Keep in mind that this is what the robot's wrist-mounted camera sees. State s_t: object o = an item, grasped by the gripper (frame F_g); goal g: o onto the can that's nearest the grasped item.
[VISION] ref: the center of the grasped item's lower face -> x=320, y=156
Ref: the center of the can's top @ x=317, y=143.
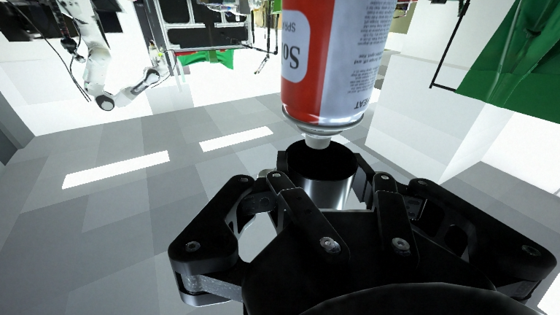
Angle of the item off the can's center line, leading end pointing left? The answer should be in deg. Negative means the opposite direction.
0
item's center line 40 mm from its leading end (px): x=314, y=195
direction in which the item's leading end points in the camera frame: [0.02, -0.81, -0.59]
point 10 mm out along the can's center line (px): x=315, y=154
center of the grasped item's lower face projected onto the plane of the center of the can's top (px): x=322, y=144
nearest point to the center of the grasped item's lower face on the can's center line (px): x=315, y=155
